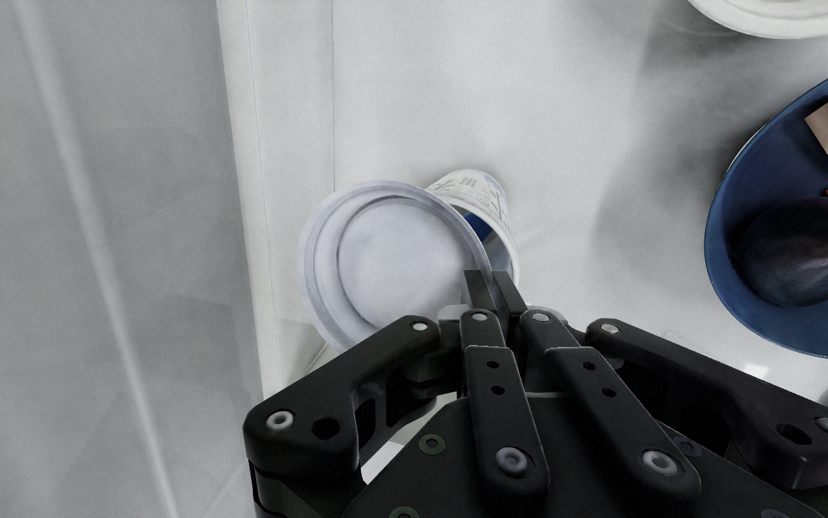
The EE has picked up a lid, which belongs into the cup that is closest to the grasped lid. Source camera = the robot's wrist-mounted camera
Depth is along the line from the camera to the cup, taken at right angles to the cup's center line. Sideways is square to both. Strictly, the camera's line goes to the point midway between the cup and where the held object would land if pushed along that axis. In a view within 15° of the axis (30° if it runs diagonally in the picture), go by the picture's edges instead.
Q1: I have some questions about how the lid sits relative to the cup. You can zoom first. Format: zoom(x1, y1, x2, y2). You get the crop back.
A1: zoom(220, 80, 560, 420)
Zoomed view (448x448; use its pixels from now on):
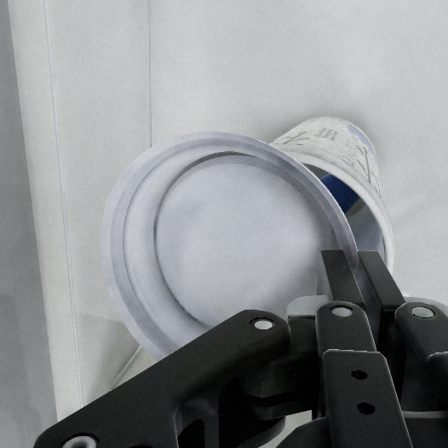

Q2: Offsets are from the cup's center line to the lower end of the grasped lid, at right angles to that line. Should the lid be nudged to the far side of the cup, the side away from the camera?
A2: Yes

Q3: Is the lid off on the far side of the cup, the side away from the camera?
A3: No

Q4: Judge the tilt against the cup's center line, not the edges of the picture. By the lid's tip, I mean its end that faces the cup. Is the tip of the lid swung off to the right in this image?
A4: Yes.

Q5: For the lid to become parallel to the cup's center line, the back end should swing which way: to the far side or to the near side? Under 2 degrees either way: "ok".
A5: far side

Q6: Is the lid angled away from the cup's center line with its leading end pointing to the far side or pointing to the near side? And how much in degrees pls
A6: 4 degrees to the far side
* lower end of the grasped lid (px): [242, 253]
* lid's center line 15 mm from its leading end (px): [226, 268]
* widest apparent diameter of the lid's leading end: 207 px
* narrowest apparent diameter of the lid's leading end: 180 px
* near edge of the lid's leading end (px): [289, 165]
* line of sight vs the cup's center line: 30 degrees
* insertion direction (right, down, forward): [0.26, -0.42, 0.87]
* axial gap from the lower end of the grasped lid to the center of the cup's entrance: 36.7 mm
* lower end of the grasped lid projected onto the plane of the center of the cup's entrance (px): [267, 213]
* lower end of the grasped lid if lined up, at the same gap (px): [263, 299]
